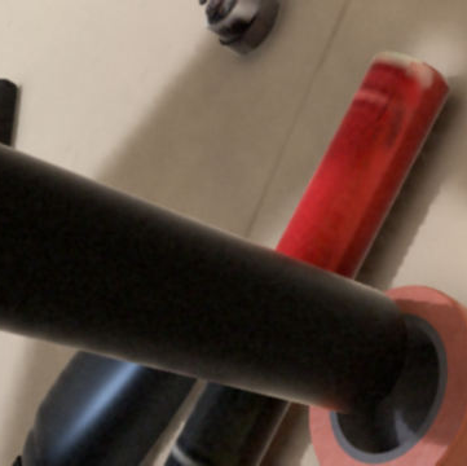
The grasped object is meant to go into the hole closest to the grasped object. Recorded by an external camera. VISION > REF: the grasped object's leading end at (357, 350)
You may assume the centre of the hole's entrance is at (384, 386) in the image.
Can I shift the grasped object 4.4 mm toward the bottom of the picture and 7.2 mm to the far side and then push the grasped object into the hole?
Not yet. That move goes the wrong way. Swing the grasped object's back end 6 degrees toward the top of the picture and 7 degrees to the far side, pivoting on its leading end. Move the grasped object 4.4 mm toward the bottom of the picture and 7.2 mm to the near side. Then push it straight in.
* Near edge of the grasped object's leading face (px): (404, 371)
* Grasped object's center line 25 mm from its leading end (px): (275, 324)
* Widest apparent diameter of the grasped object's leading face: 128 px
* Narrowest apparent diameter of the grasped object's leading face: 95 px
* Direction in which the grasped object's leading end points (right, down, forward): [0.73, 0.29, 0.62]
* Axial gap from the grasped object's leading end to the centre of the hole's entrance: 4.7 mm
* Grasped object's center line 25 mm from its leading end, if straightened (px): (272, 308)
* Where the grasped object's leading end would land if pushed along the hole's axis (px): (372, 357)
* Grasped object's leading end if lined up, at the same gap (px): (369, 379)
